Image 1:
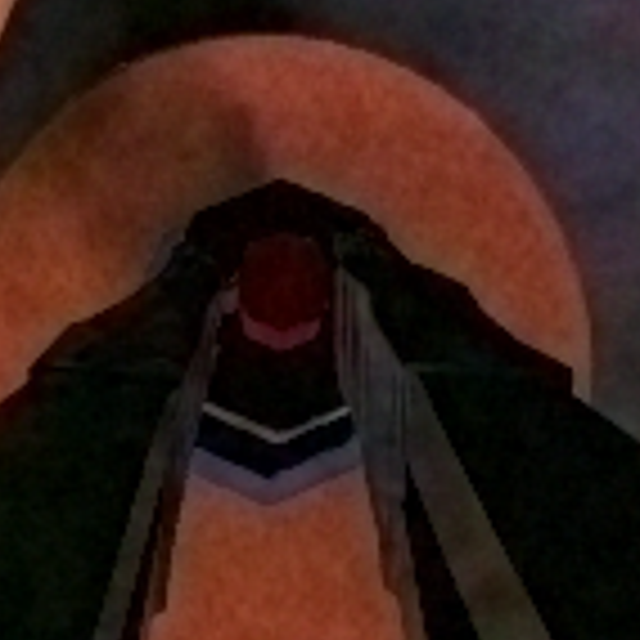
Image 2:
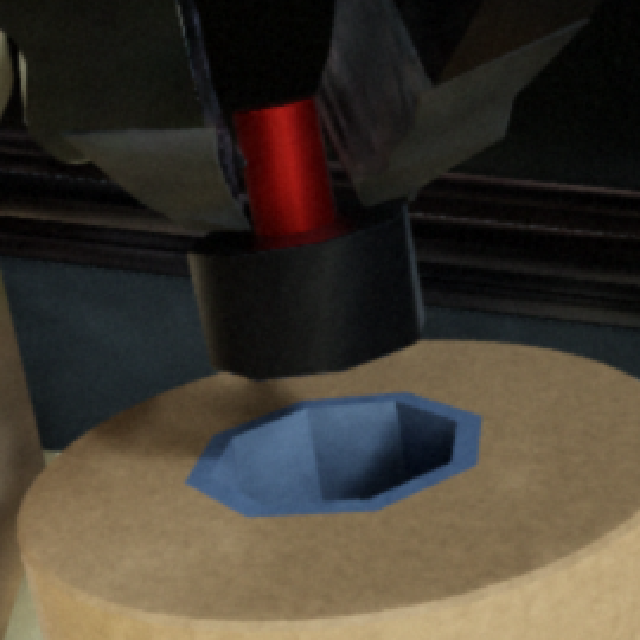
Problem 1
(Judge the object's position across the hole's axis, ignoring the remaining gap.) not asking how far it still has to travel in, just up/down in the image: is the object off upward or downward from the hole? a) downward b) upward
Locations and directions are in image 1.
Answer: b
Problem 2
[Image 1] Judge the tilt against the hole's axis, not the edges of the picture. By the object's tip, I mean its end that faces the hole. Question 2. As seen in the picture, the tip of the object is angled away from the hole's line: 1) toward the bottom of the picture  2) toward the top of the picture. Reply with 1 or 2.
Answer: 1
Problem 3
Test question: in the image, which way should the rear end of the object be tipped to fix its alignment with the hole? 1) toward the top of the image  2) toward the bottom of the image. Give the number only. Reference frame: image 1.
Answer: 2
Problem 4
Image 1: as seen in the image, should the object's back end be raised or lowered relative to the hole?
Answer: it should be lowered.
